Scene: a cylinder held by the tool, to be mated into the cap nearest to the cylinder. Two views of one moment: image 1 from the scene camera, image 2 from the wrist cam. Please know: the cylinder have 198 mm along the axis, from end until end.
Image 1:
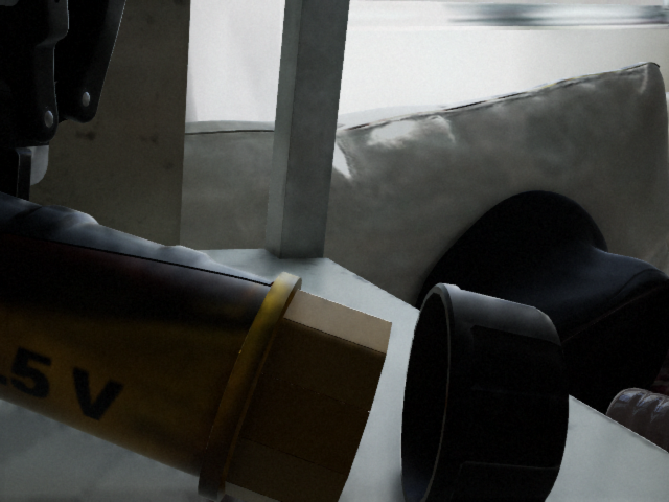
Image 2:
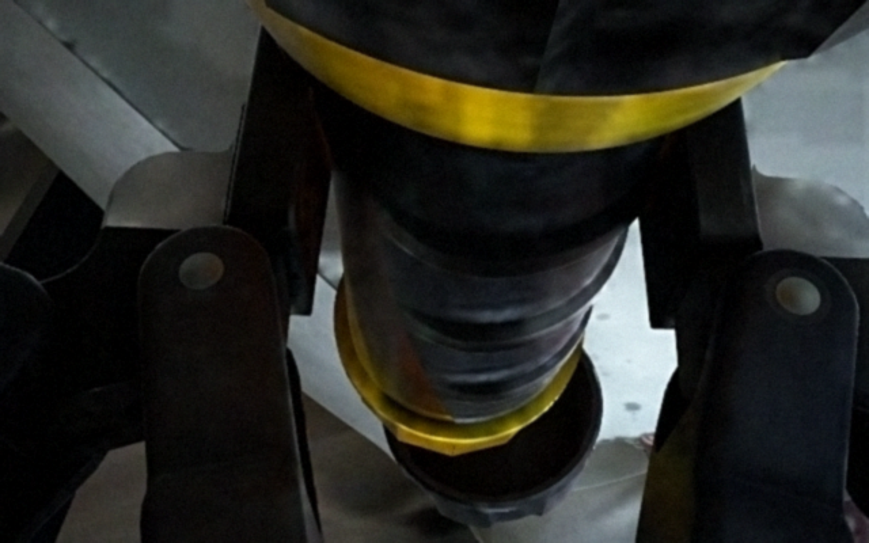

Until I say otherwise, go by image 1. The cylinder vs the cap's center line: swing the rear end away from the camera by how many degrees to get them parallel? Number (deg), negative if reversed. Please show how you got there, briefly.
If it were straight, the cylinder would be seen about 84° from end-on
It's seen about 85° from end-on
Its rear end leans 85 - 84 = 1° further from the camera, so its leading end points nearer to the camera
So: -1
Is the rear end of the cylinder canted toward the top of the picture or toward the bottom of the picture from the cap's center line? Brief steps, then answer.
Leading end at (357, 419)
50 mm back along its center line: (143, 343)
If it were straight, that would be at (128, 387)
The difference has a component of 45.9 px toward the top of the picture
At about 4.7 px/mm, that's 45.9 / 4.7 = 9.8 mm
Its rear end leans asin(9.8 / 50) = 11° that way, so its leading end points toward the bottom of the picture
So: up
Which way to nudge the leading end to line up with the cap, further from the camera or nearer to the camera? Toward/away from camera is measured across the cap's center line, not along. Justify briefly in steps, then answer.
Image 1: leading end at (357, 419), cap at (421, 394)
Image 2: leading end at (453, 353), cap at (490, 398)
Let g be the gap along the axis, d the offset away from image 1's camera, and s the offset downward in image 1
s ≈ 7.3 mm
In image 1 it looks 13.3 mm out along the axis: 0.98 g + 0.19 d - 0.01 s = 13.3
In image 2 it looks -8.0 mm across the axis (right is positive): 0.92 d - 0.39 s = -8.0
Solving: g = 14.7 mm, d = -5.6 mm
So: further
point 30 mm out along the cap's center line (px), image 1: (293, 376)
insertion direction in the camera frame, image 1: [0.99, 0.14, 0.02]
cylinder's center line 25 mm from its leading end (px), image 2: (459, 315)
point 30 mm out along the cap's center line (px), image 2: (488, 337)
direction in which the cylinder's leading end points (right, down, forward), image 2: [-0.03, 0.38, 0.92]
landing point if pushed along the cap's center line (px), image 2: (456, 381)
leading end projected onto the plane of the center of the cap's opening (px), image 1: (423, 428)
